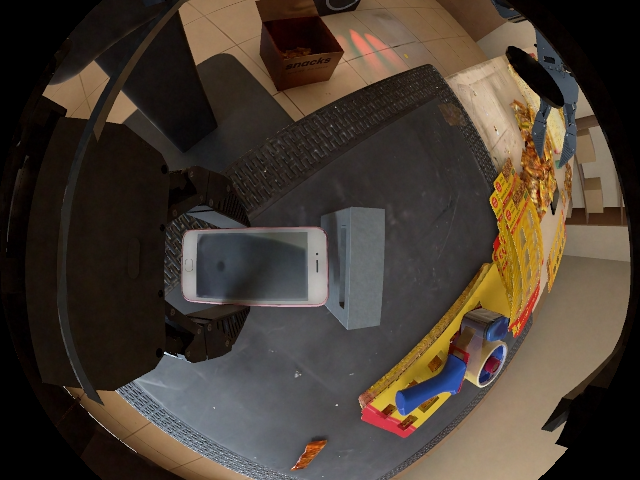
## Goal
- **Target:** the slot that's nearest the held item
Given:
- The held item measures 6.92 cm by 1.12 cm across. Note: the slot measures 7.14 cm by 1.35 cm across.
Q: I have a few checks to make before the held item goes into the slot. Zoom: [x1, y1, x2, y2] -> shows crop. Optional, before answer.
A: [150, 140, 430, 420]
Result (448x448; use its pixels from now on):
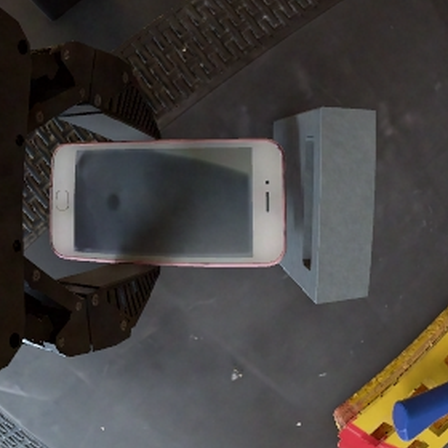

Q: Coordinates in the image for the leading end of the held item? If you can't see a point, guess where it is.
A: (285, 202)

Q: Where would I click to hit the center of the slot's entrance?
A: (308, 203)

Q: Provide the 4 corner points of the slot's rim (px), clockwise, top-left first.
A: (305, 136), (314, 135), (310, 272), (302, 264)

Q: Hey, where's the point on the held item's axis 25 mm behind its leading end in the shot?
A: (239, 202)

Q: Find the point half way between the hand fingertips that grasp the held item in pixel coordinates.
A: (143, 202)

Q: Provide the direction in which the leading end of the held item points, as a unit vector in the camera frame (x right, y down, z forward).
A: [1.00, -0.01, 0.05]

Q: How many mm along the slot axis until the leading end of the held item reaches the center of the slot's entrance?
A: 9.5 mm

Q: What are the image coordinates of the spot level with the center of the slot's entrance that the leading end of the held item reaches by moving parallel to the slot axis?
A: (302, 201)

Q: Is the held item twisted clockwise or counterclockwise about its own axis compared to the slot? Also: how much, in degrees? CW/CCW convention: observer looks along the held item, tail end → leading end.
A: Counterclockwise, 10°

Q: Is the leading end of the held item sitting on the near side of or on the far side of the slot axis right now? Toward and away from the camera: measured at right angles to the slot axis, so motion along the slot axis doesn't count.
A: Far side

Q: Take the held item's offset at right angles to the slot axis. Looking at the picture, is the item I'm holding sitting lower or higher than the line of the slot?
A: higher

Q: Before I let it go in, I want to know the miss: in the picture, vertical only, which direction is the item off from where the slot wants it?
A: Up

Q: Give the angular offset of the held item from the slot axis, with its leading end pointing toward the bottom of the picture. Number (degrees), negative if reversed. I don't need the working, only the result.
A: +1

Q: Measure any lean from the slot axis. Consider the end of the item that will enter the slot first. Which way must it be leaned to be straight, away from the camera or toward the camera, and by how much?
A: Away from the camera, 12°

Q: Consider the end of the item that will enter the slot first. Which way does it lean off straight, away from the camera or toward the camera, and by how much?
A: Toward the camera, 12°

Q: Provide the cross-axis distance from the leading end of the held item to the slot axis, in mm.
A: 10.3 mm
